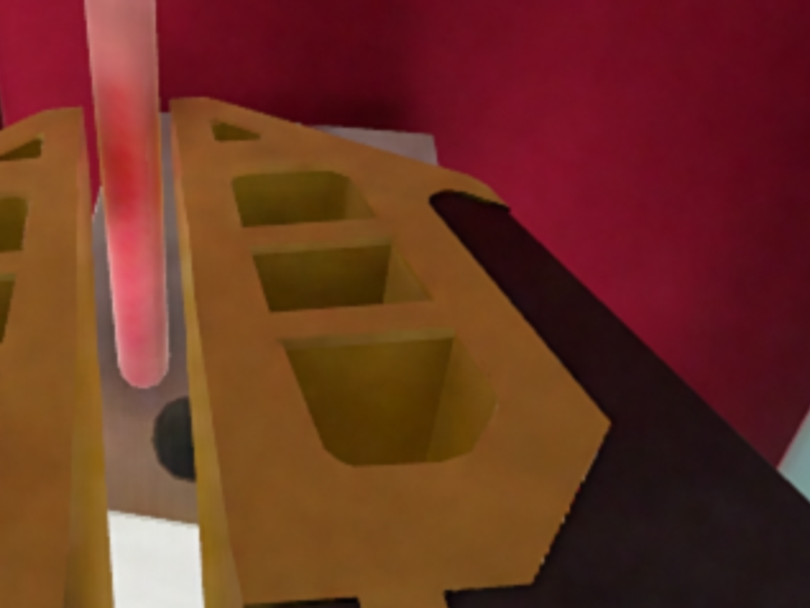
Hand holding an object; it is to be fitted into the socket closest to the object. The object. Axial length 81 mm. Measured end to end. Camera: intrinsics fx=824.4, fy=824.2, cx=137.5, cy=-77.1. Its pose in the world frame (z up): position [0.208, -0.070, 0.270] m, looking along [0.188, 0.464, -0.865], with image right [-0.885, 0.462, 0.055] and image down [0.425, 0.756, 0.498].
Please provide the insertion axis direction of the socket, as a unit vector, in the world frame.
[0.42, 0.91, 0.00]
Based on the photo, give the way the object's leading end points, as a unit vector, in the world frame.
[0.42, 0.91, 0.00]
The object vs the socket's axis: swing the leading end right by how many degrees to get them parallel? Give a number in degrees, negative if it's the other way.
0
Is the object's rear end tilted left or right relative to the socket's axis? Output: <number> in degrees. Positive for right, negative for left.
0
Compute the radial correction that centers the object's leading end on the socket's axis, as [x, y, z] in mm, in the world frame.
[-4.8, 2.2, 8.2]
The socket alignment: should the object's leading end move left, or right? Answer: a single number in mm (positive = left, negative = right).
-5.4
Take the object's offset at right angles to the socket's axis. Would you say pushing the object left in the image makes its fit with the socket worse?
Yes
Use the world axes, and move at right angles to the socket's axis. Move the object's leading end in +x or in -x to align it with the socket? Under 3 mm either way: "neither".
-x
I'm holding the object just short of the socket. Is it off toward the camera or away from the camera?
It's off away from the camera.
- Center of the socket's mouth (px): (189, 437)
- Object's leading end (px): (143, 362)
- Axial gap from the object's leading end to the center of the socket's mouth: 4.1 mm
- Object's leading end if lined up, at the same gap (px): (188, 420)
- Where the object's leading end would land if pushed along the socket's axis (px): (145, 380)
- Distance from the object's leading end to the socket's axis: 9.7 mm
